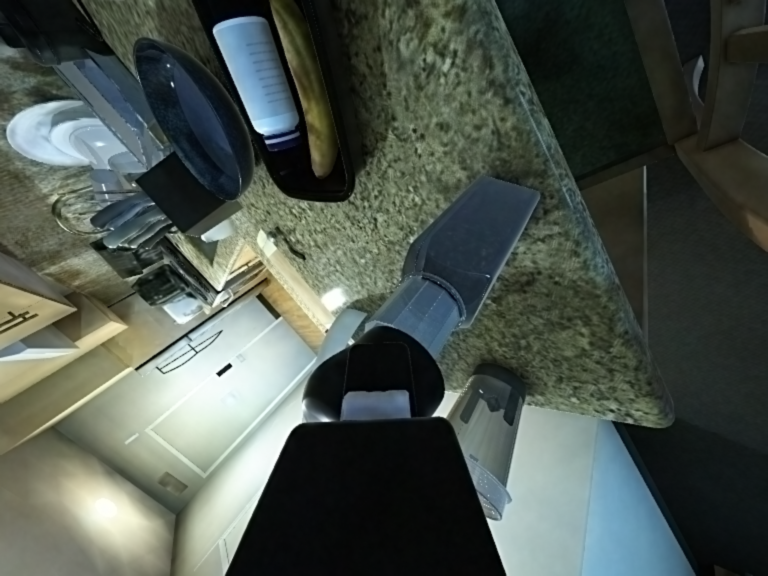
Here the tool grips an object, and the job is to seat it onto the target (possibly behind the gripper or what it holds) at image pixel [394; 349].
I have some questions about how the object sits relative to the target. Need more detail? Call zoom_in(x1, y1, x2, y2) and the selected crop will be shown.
zoom_in(330, 290, 540, 500)
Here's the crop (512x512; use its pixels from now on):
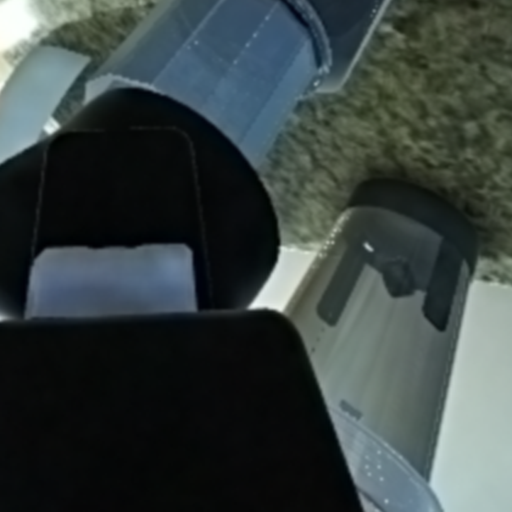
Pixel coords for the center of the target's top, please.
(158, 145)
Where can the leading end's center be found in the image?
(168, 193)
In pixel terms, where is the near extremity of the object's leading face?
(220, 130)
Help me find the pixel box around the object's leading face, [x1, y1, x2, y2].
[77, 87, 280, 293]
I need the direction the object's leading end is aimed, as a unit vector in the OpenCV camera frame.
[0.60, -0.39, 0.70]
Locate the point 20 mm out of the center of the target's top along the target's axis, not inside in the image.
(102, 220)
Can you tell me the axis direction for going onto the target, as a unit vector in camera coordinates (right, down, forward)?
[0.57, -0.60, 0.56]
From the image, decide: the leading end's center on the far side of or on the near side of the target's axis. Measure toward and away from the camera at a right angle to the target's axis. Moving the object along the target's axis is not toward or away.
Near side
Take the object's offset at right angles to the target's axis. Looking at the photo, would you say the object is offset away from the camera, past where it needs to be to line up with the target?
No
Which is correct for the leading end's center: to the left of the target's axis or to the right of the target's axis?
Right
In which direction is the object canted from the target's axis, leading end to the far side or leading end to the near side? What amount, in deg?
13° to the far side
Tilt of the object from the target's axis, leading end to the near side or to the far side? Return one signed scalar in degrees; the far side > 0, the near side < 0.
13
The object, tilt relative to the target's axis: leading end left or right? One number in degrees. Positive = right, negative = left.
6
